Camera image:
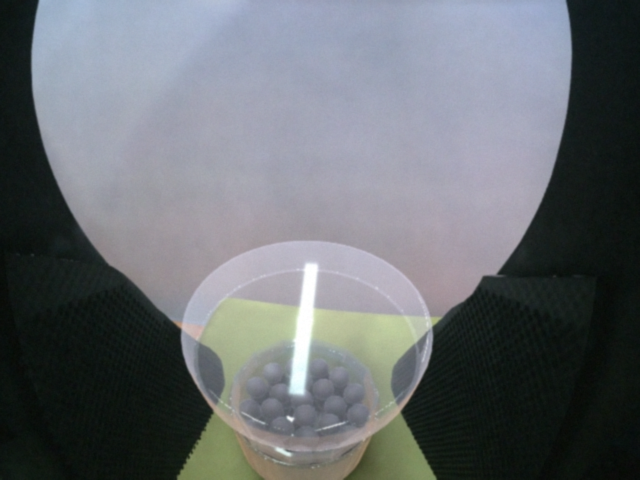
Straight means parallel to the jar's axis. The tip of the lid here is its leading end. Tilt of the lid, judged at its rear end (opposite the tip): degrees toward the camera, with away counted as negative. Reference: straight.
6°
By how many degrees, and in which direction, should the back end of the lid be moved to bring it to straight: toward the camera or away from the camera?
6°, away from the camera
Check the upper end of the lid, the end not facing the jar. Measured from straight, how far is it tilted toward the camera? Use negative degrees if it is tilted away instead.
6°
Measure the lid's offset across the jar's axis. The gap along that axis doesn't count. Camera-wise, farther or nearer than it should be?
Nearer
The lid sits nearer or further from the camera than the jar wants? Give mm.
Nearer, 7.0 mm.
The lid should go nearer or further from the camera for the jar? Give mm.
Further, 7.0 mm.
